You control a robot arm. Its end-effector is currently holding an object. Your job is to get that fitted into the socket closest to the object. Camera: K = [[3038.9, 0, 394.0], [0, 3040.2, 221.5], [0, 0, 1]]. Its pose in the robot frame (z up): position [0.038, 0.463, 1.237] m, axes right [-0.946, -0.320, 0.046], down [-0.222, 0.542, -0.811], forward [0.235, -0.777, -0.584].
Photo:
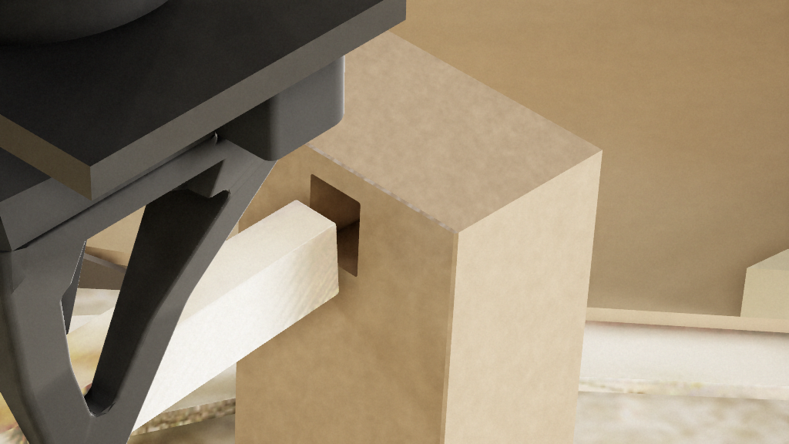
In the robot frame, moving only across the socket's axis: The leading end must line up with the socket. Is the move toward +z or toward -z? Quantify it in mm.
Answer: 4.9 mm +z
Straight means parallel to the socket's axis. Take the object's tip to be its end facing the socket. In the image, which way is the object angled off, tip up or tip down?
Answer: Tip up
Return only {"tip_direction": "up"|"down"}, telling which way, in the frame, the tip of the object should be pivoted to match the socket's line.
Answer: {"tip_direction": "down"}
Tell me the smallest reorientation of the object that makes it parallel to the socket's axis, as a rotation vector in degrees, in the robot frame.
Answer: [2, -1, -1]
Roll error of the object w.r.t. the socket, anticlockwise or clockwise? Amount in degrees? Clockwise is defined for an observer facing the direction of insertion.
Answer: 2.9° anticlockwise
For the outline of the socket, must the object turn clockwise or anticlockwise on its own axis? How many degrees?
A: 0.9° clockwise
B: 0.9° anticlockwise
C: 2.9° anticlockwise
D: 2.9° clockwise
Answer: D
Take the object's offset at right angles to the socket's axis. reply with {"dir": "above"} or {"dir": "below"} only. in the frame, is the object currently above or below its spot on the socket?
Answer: {"dir": "below"}
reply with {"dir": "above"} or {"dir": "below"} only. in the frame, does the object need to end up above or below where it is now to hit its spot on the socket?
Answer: {"dir": "above"}
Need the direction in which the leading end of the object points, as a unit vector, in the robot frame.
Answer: [-0.42, -0.91, 0.03]
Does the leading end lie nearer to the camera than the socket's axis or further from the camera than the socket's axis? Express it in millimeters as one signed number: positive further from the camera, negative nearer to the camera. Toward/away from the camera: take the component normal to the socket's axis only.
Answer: 5.0
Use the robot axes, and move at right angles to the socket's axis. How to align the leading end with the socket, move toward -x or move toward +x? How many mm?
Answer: 1.9 mm -x
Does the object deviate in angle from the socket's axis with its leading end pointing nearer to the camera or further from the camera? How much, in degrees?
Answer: 0.8° nearer
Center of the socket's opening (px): x=334, y=225
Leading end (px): x=319, y=245
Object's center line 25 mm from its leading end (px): x=221, y=305
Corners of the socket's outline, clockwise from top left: x=310, y=173, x=360, y=203, x=357, y=277, x=308, y=247
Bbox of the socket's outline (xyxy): [308, 173, 360, 277]
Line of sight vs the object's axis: 55.5°
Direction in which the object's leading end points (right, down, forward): [0.69, -0.43, 0.59]
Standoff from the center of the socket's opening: 1.5 mm
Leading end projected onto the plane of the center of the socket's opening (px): x=325, y=242
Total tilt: 2.2°
